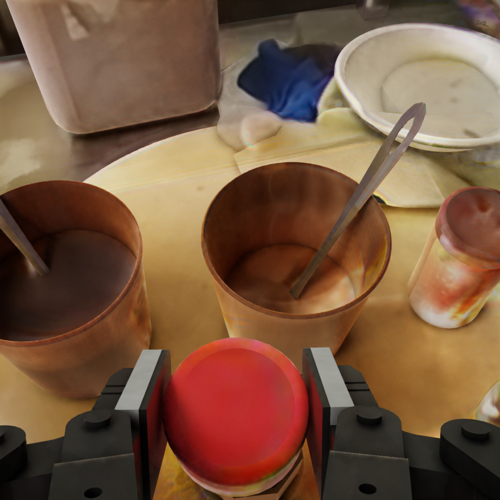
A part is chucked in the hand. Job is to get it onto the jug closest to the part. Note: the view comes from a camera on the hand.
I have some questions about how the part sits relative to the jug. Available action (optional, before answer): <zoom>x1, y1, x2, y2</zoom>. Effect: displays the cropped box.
<zoom>150, 290, 360, 500</zoom>
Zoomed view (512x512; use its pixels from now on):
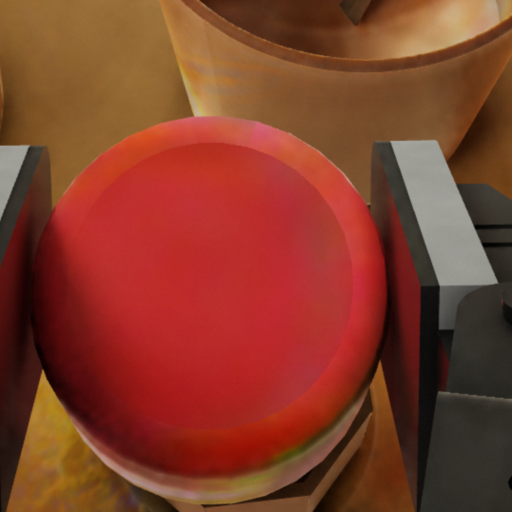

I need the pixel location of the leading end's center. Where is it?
(213, 331)

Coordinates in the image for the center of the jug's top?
(243, 371)

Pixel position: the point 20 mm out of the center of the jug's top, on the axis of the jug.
(244, 316)

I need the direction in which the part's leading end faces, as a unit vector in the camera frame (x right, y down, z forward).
[-0.01, 0.50, 0.87]

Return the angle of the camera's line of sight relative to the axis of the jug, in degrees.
15.5

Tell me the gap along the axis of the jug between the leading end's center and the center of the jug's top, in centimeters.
0.77

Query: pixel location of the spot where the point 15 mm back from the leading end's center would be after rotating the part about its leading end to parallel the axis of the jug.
(210, 286)

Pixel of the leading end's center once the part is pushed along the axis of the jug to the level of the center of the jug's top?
(214, 351)

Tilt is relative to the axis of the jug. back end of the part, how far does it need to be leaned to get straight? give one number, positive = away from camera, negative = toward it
+4.1°

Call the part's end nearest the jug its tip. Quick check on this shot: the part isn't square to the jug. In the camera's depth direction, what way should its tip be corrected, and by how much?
Toward the camera, 4.1°

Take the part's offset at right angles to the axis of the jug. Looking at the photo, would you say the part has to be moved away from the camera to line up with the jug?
No

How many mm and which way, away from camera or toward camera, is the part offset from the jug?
2.3 mm away from the camera.

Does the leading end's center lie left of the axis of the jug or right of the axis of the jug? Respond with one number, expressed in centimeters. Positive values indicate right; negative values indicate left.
-0.33

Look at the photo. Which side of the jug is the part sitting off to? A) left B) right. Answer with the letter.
A
